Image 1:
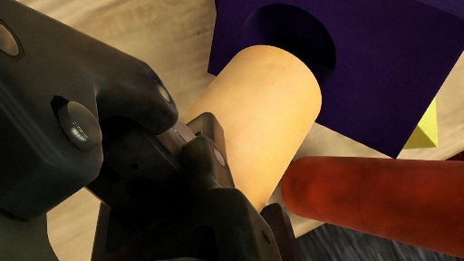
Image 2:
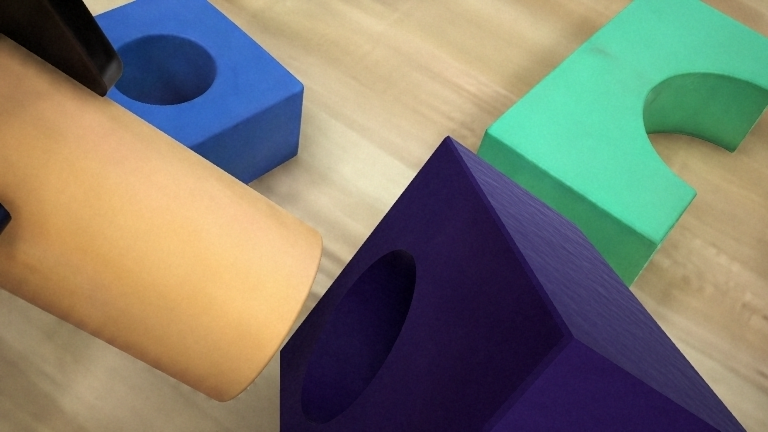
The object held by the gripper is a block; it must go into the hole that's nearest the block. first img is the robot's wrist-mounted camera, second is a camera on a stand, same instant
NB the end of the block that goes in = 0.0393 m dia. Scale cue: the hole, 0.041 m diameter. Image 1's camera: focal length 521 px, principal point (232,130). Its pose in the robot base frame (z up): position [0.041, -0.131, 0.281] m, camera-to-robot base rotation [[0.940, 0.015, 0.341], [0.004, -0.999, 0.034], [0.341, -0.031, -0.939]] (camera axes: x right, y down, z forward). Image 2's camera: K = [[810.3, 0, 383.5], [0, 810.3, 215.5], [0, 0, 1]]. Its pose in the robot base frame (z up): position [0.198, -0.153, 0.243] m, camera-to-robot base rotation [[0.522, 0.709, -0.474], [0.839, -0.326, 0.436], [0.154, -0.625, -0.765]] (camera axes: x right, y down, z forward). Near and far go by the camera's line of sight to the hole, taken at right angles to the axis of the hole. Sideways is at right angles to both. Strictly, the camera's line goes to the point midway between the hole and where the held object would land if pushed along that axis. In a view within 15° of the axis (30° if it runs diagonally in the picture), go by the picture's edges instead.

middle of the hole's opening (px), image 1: (286,51)
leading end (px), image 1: (273,89)
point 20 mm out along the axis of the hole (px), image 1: (266,78)
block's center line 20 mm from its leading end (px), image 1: (250,120)
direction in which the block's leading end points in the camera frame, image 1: [0.46, -0.61, 0.65]
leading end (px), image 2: (269,314)
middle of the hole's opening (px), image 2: (356,333)
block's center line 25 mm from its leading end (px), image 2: (159,252)
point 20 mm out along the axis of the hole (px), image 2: (276,287)
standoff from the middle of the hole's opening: 18.7 mm
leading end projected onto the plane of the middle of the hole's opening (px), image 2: (345,357)
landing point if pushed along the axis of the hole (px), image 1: (292,62)
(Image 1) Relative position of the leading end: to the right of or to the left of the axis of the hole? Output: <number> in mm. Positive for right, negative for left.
4.3
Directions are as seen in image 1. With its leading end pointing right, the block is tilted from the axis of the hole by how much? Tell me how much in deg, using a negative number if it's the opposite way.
1
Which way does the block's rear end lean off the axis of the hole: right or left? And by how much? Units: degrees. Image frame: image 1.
1 deg left
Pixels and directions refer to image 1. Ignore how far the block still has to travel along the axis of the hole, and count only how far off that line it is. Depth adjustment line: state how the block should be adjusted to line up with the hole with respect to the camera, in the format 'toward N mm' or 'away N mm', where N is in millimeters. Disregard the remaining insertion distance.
toward 3.3 mm
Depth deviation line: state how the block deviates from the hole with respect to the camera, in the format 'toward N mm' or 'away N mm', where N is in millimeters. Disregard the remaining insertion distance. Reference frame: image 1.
away 3.3 mm
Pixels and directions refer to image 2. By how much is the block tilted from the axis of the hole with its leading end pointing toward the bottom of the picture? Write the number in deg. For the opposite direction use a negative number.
0
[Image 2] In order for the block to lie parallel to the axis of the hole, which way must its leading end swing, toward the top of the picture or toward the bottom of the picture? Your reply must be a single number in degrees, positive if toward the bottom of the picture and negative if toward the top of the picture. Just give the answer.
0
